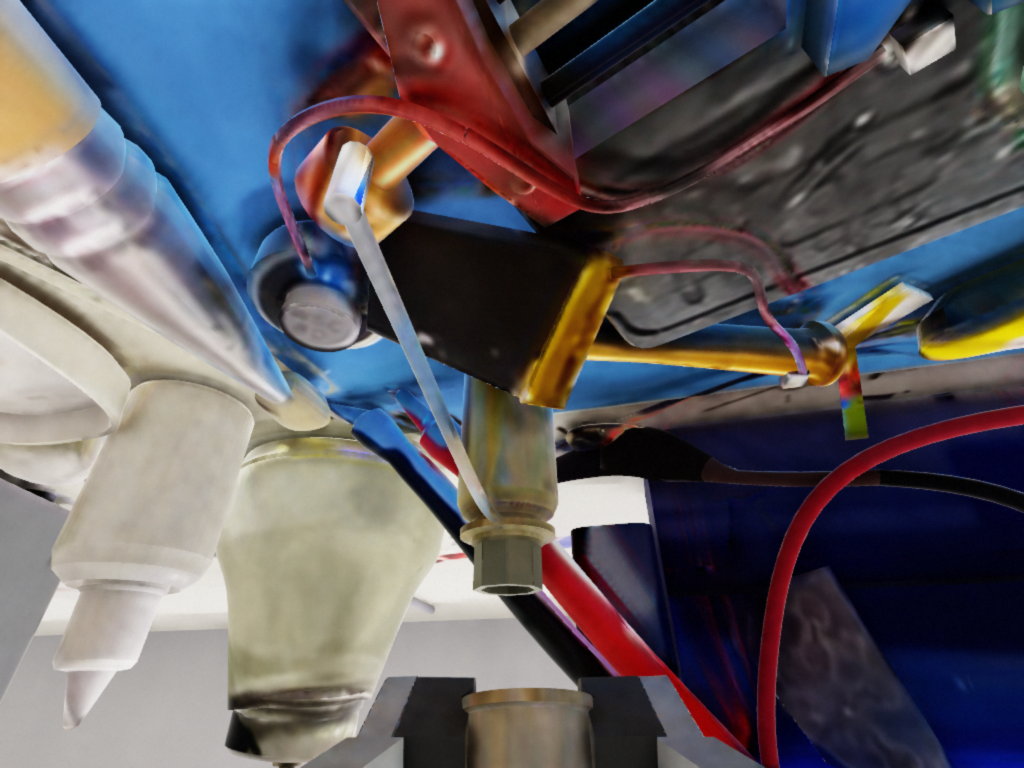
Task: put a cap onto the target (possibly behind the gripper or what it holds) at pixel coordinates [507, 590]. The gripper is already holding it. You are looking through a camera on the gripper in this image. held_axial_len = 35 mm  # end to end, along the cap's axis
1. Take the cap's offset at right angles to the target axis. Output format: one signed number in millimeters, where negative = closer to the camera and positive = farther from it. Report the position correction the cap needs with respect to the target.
14
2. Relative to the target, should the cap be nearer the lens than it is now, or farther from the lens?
Farther
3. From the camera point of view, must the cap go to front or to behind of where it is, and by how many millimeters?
To behind, 14 mm
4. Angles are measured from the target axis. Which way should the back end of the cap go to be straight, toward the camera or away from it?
Away from the camera, by 9°.
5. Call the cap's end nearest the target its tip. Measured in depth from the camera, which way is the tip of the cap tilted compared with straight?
Away from the camera
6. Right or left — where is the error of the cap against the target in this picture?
Right
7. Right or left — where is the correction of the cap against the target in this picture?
Left
